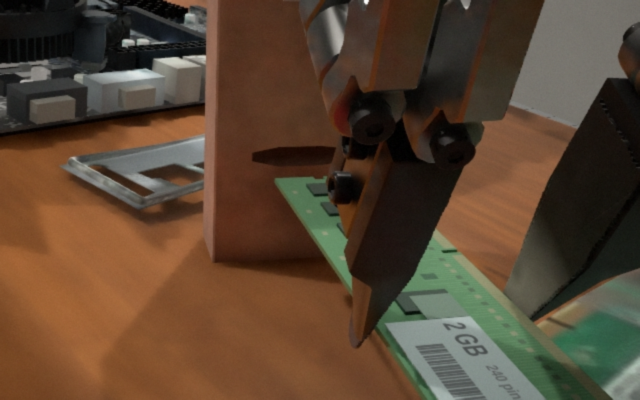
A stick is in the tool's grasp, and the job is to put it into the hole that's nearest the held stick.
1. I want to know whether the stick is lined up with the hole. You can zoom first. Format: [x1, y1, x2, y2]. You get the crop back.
[200, 40, 560, 400]
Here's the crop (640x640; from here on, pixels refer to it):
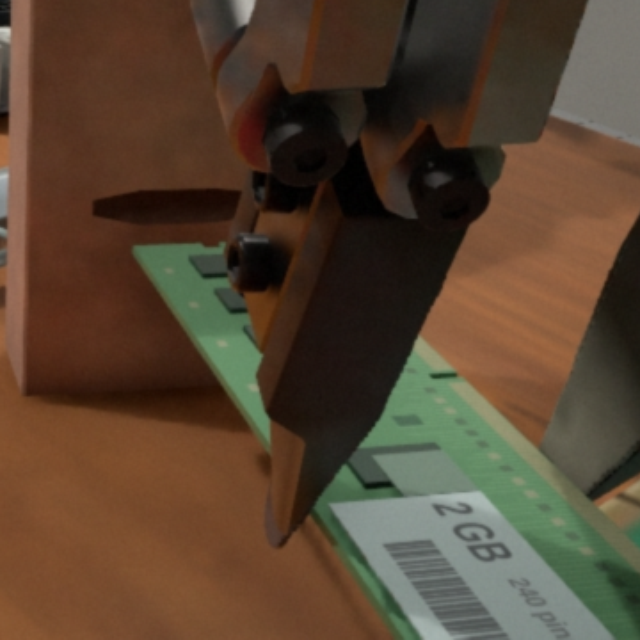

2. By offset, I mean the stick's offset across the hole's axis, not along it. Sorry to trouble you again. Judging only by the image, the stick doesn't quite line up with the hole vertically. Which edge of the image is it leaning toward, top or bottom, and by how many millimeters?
Bottom, 2.3 mm

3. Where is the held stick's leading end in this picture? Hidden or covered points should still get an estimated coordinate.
[226, 245]

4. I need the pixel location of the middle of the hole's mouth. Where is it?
[193, 206]

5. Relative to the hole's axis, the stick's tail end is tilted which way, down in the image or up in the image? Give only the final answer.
up

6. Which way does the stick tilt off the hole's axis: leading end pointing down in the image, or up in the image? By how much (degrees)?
down, 3 degrees

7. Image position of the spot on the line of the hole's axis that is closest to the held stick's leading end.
[213, 233]

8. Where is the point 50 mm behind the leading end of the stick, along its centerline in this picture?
[329, 369]

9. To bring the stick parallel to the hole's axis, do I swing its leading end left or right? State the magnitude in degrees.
0 degrees

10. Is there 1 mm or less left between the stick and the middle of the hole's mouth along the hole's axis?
no

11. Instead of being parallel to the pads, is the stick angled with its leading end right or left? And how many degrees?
right, 1 degree
